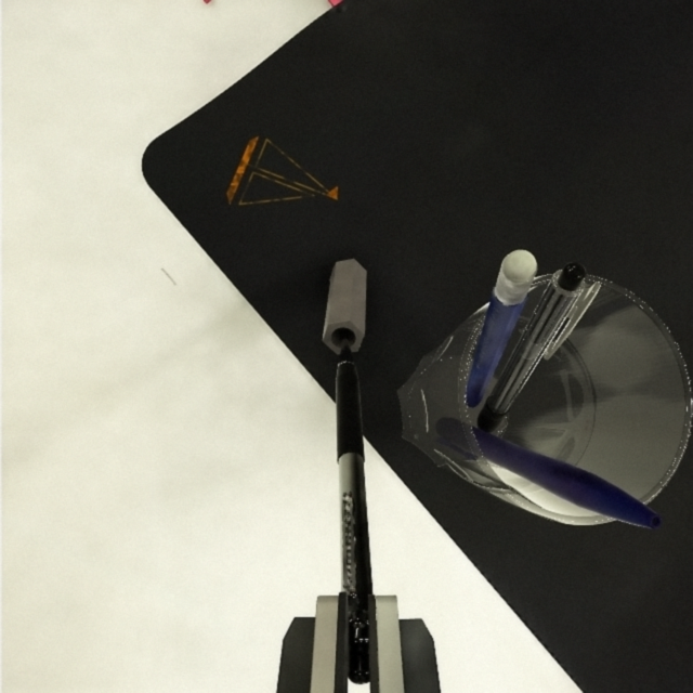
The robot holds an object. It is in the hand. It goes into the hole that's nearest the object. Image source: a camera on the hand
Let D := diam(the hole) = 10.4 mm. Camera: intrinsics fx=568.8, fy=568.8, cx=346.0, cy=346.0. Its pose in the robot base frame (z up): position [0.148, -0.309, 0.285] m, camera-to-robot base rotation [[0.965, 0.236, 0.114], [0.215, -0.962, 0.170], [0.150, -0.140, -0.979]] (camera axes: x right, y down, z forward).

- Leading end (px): (345, 340)
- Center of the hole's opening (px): (343, 338)
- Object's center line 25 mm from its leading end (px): (347, 377)
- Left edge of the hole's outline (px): (330, 337)
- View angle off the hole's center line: 33.8°
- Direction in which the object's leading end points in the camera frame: [-0.03, -0.56, 0.83]
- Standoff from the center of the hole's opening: 4.8 mm
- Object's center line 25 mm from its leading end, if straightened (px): (342, 377)
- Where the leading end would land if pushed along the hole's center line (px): (345, 333)

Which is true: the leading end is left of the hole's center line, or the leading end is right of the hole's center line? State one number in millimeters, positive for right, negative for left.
+0.9

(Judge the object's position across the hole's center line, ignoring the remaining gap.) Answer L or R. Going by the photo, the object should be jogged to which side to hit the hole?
L

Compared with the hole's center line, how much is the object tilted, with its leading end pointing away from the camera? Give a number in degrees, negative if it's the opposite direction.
+0.7

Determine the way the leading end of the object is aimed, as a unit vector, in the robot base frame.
[-0.06, 0.67, -0.74]

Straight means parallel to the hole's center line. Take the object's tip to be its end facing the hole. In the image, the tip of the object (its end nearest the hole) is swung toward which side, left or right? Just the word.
left

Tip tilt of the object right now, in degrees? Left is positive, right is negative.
+3.9°

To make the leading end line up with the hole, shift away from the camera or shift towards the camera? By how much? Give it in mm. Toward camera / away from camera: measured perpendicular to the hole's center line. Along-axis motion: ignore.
2.1 mm away

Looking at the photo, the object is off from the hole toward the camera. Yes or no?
Yes
